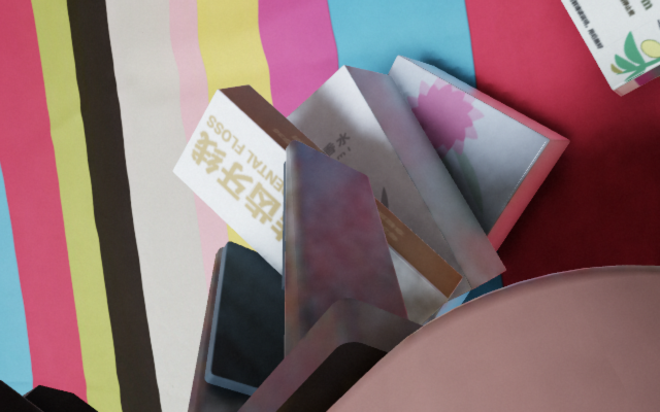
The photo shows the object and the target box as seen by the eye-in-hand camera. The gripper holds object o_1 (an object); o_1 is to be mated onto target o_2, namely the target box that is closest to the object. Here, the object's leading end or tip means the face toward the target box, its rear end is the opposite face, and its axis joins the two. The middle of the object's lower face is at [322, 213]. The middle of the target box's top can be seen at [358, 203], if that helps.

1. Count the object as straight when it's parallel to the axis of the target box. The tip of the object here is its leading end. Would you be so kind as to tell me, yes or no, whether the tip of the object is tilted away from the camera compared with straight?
Yes
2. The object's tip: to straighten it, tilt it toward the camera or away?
Toward, by 6°.
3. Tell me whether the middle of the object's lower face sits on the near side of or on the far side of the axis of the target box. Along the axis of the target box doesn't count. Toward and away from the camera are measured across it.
Near side
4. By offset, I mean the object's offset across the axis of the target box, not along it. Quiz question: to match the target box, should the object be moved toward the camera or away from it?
Away from it
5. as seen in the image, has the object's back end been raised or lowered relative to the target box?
it's been lowered.
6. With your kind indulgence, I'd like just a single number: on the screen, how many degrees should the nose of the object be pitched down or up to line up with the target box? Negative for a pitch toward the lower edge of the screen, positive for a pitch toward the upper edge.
-13°
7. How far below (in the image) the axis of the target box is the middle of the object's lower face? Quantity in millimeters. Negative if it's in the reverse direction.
2
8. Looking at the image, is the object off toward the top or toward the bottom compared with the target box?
It's off toward the bottom of the image.
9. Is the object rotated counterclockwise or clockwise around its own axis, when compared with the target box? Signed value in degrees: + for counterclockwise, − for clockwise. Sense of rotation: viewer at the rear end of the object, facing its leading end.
14
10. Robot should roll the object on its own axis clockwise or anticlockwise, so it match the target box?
clockwise
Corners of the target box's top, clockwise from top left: [264, 134], [344, 62], [474, 289], [371, 342]
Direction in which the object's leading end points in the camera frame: [0.44, -0.28, 0.85]
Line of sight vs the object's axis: 32 degrees
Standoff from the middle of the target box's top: 29 mm
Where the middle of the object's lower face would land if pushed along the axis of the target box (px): [373, 205]
